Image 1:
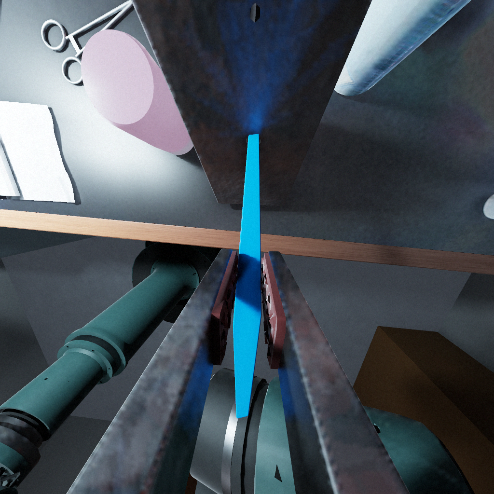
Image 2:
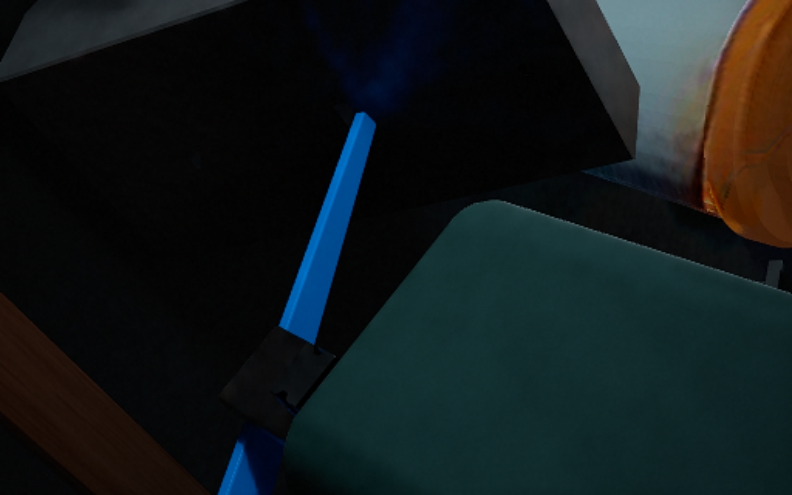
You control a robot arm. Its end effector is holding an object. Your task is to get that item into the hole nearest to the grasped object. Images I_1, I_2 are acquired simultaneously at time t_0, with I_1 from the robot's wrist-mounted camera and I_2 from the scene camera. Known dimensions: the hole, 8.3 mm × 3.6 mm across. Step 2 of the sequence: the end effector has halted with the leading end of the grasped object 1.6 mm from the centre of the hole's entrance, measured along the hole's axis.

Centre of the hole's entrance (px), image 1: (253, 141)
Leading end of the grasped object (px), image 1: (253, 135)
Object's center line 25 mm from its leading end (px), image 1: (252, 176)
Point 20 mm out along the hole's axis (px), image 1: (251, 170)
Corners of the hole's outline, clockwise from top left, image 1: (246, 138), (260, 138), (260, 143), (246, 143)
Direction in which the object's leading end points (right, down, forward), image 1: [0.04, -0.99, 0.13]
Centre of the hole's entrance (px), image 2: (348, 116)
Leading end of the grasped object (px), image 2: (366, 117)
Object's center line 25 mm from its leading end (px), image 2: (339, 203)
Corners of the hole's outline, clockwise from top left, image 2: (332, 105), (346, 102), (364, 126), (350, 130)
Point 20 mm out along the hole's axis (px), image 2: (331, 181)
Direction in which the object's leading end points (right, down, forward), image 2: [0.23, -0.80, 0.55]
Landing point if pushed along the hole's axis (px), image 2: (368, 112)
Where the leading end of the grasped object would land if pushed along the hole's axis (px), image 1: (254, 133)
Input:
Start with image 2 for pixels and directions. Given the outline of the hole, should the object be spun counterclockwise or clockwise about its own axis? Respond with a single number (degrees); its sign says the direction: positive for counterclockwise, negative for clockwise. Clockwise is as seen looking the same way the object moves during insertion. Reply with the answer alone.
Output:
+3
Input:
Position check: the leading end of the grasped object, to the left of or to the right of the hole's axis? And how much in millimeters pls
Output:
4.1 mm right
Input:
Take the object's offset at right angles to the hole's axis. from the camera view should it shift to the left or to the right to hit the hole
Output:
to the left
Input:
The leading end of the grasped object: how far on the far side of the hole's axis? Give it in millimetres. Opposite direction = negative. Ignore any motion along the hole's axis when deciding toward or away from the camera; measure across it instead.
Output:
-3.0
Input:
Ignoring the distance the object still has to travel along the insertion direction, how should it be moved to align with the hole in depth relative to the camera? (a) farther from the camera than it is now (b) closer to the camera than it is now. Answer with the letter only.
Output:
a
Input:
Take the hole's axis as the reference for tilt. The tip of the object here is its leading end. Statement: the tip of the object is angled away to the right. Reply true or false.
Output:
true
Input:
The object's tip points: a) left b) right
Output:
b
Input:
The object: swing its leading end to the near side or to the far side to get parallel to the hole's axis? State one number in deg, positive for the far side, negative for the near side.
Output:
+4
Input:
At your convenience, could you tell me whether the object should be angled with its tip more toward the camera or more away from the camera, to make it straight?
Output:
Away
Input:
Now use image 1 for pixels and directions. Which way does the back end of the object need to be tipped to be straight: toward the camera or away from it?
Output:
The back end needs to be tipped toward the camera.
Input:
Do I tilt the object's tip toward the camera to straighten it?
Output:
No.
